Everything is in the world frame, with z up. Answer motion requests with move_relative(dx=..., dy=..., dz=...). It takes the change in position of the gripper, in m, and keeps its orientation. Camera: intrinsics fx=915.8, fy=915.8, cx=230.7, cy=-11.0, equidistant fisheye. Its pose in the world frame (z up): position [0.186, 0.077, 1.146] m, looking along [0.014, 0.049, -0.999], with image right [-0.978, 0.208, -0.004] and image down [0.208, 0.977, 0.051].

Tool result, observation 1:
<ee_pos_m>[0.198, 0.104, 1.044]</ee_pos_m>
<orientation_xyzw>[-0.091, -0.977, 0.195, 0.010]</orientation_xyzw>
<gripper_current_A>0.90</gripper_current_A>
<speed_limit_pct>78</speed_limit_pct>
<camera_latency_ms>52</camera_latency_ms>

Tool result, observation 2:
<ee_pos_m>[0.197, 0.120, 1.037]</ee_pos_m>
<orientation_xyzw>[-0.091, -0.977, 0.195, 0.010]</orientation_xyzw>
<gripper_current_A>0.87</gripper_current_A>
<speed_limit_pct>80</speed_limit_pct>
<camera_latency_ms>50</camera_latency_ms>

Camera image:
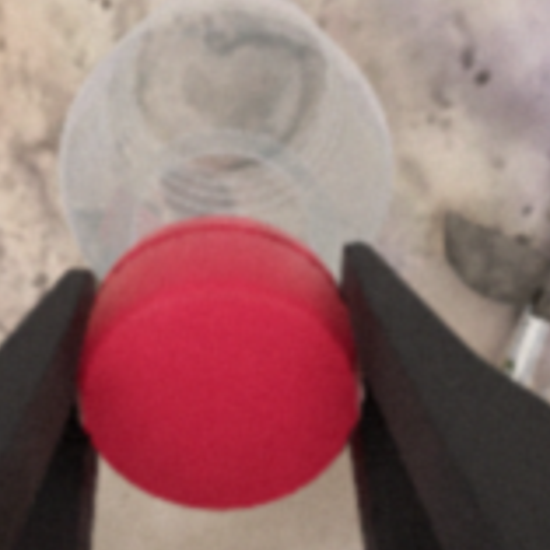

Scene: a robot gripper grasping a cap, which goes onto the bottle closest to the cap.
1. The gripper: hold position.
move_relative(dx=0.000, dy=0.000, dz=0.000)

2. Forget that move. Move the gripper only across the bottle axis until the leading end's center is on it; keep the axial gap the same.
move_relative(dx=-0.001, dy=-0.005, dz=0.000)
